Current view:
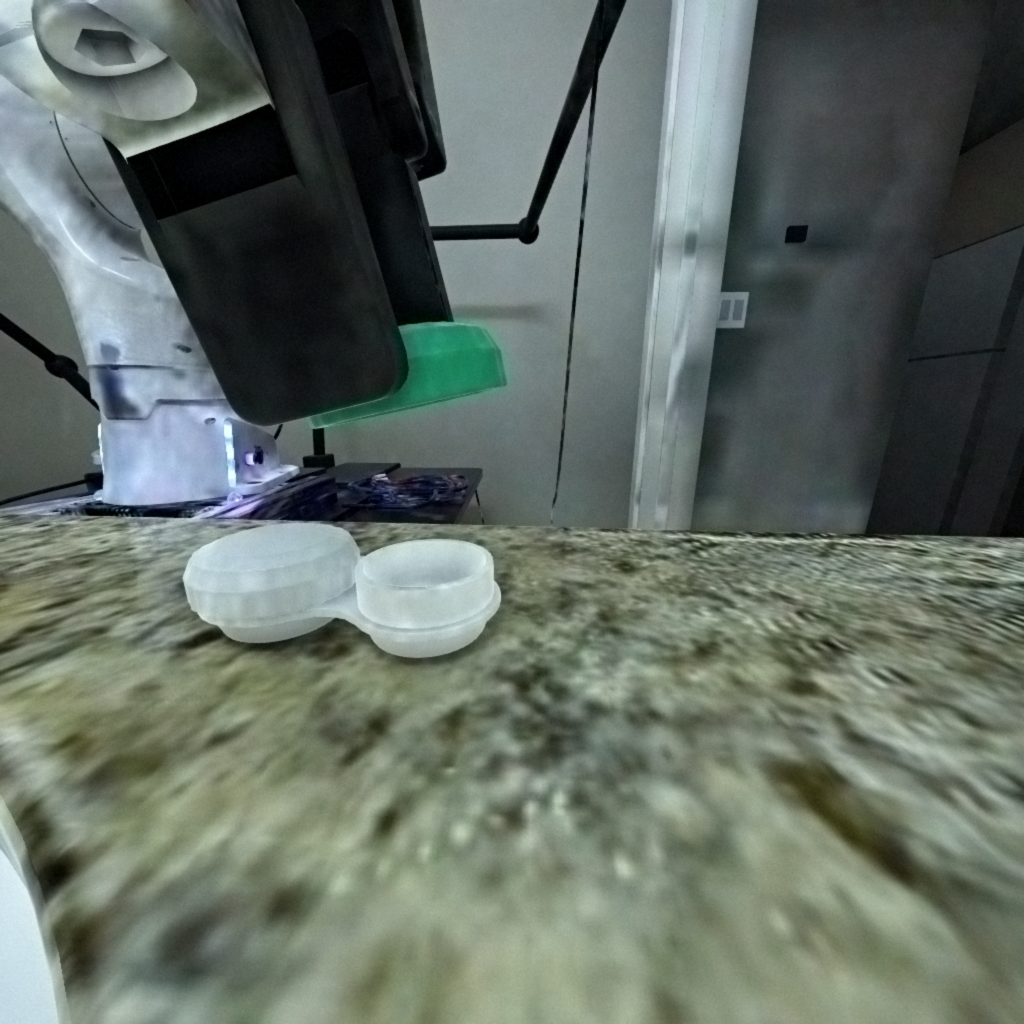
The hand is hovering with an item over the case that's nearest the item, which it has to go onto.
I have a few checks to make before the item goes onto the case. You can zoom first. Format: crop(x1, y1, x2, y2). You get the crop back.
crop(240, 350, 600, 710)
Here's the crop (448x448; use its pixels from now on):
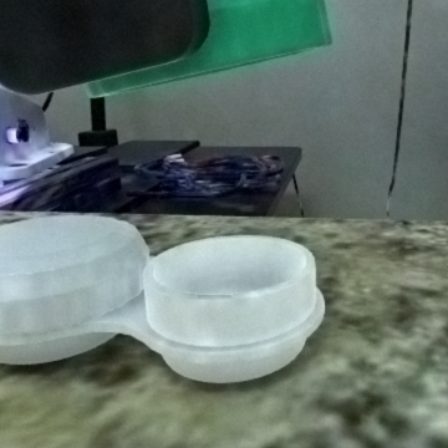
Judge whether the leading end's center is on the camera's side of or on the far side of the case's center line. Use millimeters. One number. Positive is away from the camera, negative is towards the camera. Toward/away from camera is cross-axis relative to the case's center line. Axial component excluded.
-6.5
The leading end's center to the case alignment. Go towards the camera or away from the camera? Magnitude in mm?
6.5 mm away
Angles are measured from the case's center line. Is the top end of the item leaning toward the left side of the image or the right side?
Left side
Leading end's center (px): [216, 71]
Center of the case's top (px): [231, 261]
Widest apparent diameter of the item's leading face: 251 px
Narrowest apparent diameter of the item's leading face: 5 px
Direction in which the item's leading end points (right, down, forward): [0.21, 0.94, 0.29]
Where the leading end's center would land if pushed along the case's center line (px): [228, 278]
